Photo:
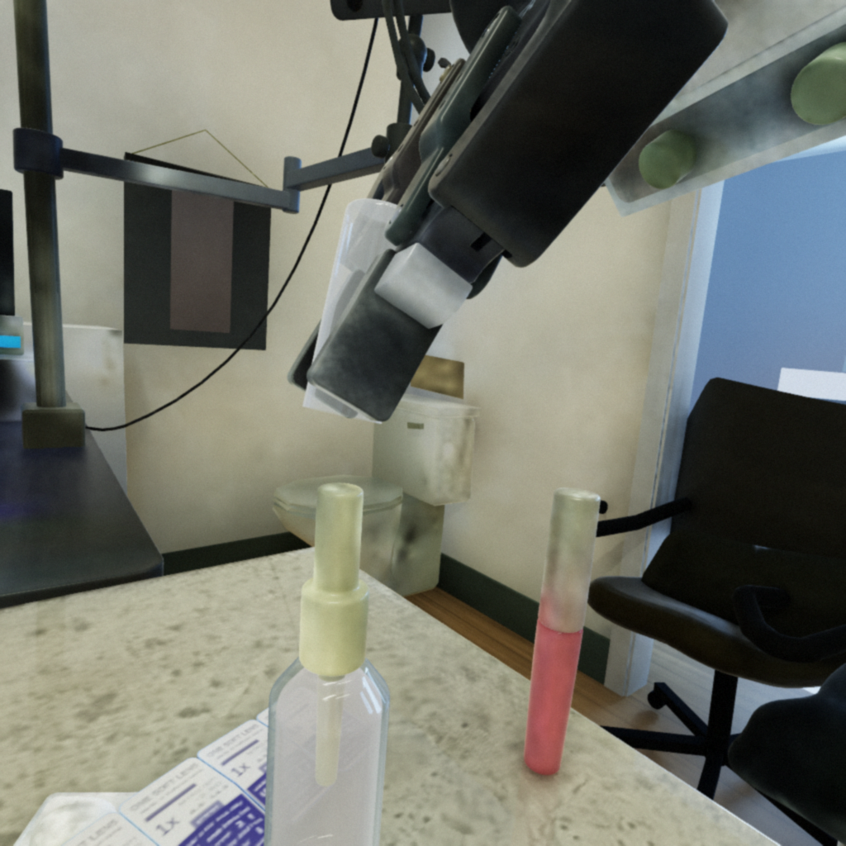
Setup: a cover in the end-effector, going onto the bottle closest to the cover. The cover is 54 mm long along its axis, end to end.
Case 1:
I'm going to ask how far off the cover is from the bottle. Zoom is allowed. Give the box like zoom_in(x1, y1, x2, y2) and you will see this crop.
zoom_in(250, 380, 400, 530)
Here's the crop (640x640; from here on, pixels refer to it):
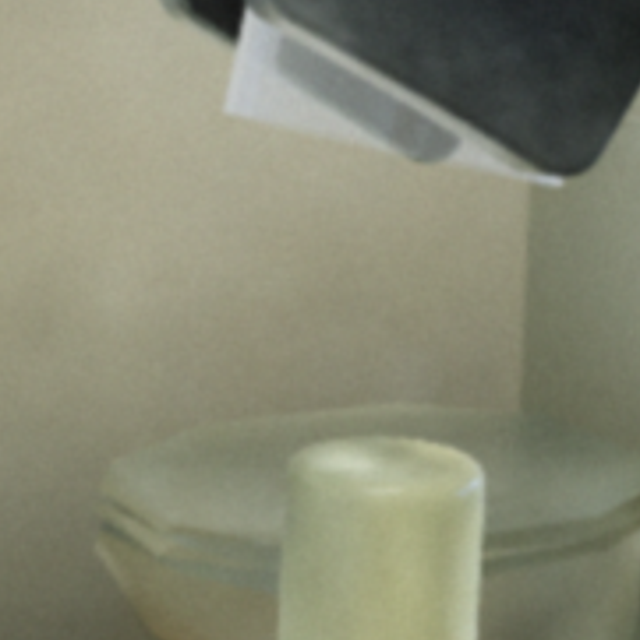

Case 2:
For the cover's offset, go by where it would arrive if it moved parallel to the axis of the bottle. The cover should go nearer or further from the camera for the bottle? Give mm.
Nearer, 4.9 mm.

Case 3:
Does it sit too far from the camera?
Yes.

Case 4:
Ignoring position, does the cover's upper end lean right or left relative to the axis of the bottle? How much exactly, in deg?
right, 9°

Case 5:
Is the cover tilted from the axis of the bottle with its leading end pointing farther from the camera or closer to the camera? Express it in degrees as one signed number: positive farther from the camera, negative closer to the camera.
-7

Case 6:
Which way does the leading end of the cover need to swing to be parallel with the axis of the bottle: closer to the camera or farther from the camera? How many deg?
farther, 7°
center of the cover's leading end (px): (393, 149)
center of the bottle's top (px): (386, 458)
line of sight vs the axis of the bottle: 74°
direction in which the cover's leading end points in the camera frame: [-0.22, 0.98, 0.01]
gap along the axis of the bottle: 18.4 mm
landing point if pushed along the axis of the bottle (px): (376, 437)
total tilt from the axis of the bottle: 12°
